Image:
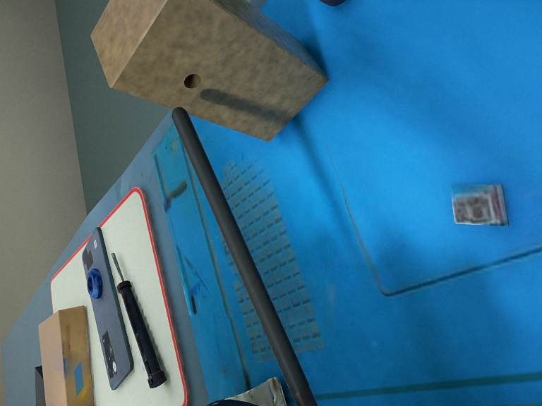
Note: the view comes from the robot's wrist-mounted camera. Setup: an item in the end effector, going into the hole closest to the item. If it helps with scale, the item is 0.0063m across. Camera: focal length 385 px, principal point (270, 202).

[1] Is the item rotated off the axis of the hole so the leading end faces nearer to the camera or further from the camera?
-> Nearer
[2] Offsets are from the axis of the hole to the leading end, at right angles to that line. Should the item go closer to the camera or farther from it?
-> Farther
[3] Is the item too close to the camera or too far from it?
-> Too close
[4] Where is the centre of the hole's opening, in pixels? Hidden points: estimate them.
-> (192, 81)
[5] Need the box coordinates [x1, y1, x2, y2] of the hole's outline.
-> [183, 73, 201, 88]
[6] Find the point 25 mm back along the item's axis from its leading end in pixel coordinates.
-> (201, 164)
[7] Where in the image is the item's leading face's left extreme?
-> (170, 111)
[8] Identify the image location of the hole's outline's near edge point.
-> (189, 74)
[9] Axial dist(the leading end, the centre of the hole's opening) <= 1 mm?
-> No
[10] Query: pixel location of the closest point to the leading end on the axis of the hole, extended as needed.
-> (204, 103)
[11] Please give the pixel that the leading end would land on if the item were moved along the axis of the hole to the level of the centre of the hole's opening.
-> (166, 85)
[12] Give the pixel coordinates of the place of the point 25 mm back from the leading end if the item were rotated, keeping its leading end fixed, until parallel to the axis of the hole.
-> (199, 157)
